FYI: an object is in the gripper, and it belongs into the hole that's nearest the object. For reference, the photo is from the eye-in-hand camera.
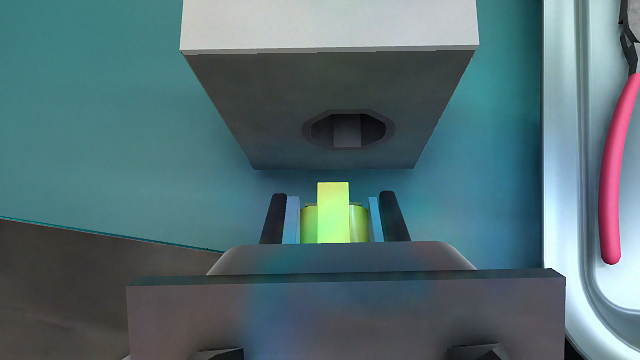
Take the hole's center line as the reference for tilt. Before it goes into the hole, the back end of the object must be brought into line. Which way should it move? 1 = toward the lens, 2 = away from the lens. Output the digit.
2

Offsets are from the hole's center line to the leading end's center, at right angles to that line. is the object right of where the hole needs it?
no

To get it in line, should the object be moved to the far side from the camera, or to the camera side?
To the far side from the camera, 6.3 mm.

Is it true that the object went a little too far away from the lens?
No
